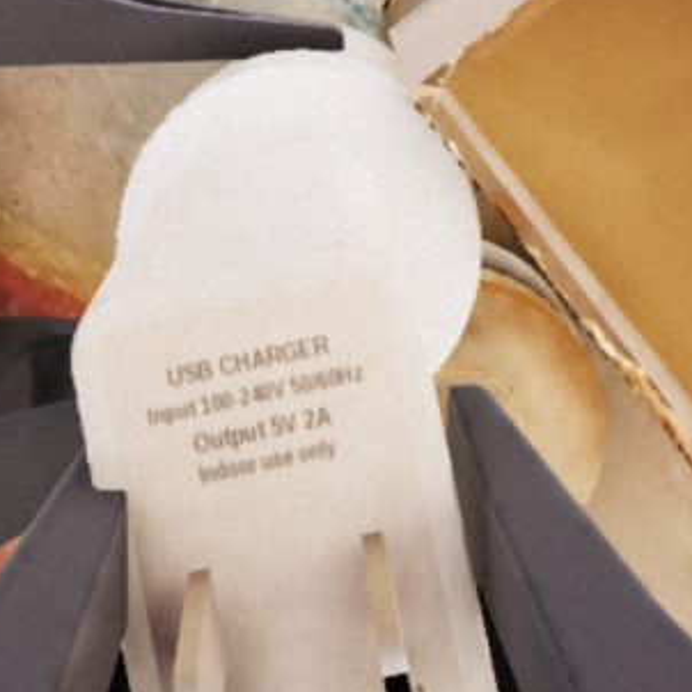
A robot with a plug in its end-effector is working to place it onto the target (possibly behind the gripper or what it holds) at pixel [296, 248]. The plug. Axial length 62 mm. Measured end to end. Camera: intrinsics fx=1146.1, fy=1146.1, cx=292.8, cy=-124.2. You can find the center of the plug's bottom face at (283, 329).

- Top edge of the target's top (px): (296, 63)
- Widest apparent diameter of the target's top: 374 px
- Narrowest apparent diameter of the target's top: 359 px
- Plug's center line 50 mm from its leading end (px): (283, 553)
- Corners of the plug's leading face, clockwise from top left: (138, 181), (359, 135), (430, 479), (204, 528)
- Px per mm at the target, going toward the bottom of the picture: 7.4
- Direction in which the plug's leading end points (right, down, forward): [-0.01, 0.08, 1.00]
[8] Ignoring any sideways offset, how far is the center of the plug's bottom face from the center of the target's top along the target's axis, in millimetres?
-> Hard to tell from nearly end-on: probably 17 to 35 mm. A look from the side would settle it.
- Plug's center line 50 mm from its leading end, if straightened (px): (243, 557)
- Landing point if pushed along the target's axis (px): (294, 265)
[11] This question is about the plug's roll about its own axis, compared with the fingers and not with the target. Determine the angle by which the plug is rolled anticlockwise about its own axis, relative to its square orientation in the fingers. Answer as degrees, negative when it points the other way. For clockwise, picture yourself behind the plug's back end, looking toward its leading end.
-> +10
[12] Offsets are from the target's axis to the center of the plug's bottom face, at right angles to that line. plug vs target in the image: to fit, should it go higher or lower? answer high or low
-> high
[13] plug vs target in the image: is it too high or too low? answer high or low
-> low
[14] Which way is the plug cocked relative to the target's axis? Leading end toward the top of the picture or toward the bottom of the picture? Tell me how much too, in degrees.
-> 0 degrees
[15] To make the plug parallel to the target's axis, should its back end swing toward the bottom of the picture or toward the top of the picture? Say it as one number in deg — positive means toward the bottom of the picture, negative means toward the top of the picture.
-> 0
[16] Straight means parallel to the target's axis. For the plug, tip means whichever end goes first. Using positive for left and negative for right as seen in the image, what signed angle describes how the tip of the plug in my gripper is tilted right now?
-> 3°
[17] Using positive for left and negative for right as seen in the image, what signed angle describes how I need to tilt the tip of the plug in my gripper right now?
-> -3°
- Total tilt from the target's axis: 3 degrees
